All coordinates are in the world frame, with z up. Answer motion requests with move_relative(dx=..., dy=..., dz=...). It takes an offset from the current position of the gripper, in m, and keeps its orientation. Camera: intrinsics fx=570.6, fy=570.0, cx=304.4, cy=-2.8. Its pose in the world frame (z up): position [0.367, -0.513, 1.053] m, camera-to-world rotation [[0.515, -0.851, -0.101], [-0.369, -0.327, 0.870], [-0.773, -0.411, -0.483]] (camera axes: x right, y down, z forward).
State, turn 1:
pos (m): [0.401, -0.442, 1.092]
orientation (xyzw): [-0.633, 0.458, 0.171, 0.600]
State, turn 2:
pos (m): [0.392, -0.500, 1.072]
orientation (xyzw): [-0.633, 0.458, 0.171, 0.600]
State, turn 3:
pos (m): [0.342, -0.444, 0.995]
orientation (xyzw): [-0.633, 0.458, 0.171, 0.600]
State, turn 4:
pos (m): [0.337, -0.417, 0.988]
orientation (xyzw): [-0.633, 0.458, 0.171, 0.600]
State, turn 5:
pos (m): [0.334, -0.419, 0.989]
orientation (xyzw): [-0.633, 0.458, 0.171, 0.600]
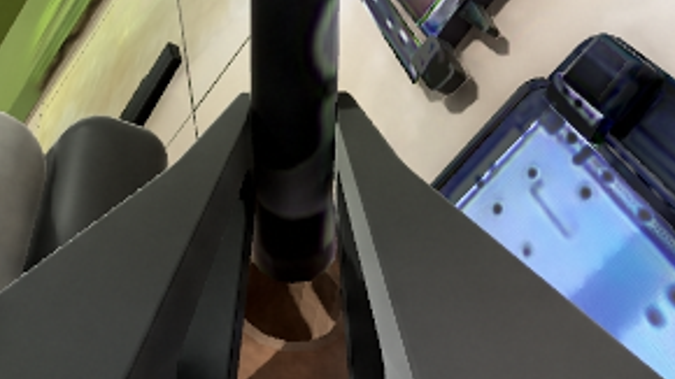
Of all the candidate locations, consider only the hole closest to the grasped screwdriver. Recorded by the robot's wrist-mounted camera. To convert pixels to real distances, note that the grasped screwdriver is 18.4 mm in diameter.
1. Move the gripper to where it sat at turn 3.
move_relative(dx=0.008, dy=-0.025, dz=0.006)
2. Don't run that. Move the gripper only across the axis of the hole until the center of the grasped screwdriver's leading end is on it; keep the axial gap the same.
move_relative(dx=0.000, dy=-0.004, dz=0.001)
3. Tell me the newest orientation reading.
[-0.633, 0.458, 0.171, 0.600]
